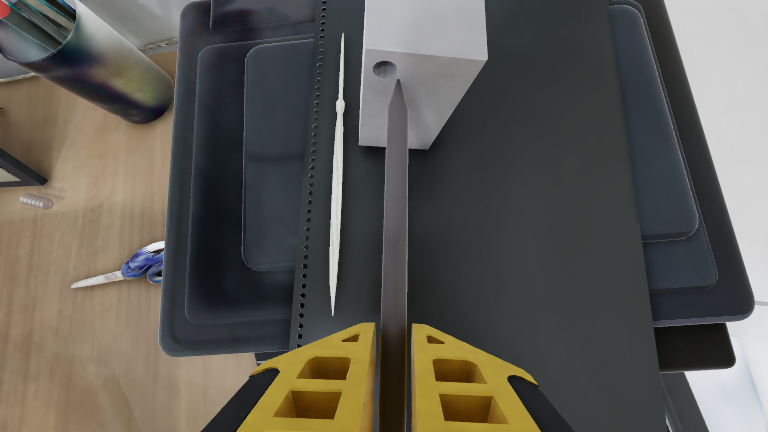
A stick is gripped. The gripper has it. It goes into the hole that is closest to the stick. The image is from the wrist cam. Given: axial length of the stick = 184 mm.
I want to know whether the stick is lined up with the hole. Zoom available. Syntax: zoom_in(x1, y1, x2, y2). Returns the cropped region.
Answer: zoom_in(340, 30, 460, 150)
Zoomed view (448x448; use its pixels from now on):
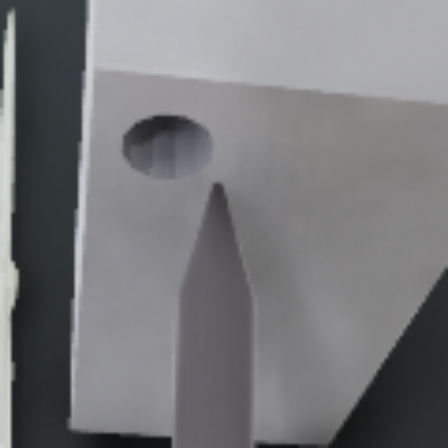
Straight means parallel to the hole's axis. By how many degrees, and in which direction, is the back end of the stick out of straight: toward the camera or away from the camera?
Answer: 3.8°, toward the camera
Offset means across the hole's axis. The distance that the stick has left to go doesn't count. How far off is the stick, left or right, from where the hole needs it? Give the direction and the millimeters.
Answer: 5.3 mm right
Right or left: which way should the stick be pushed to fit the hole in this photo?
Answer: It should be pushed to the left.
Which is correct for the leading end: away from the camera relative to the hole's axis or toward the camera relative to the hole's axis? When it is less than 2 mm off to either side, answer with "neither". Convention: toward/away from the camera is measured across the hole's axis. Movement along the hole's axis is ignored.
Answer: Away
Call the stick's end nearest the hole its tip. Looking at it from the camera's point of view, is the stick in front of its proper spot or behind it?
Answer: behind
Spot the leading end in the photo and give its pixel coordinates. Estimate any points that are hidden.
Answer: (217, 182)
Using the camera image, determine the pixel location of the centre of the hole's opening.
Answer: (167, 148)
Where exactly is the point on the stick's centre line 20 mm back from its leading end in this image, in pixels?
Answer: (214, 348)
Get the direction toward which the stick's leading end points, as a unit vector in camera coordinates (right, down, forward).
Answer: [0.03, -0.97, 0.24]
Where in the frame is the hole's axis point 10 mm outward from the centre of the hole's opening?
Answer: (166, 234)
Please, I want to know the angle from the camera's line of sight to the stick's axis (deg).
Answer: 49.8
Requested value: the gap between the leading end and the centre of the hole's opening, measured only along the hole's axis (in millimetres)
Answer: 2.1
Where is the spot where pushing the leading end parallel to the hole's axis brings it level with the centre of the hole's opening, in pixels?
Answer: (217, 165)
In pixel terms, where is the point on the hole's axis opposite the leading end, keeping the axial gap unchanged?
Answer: (167, 166)
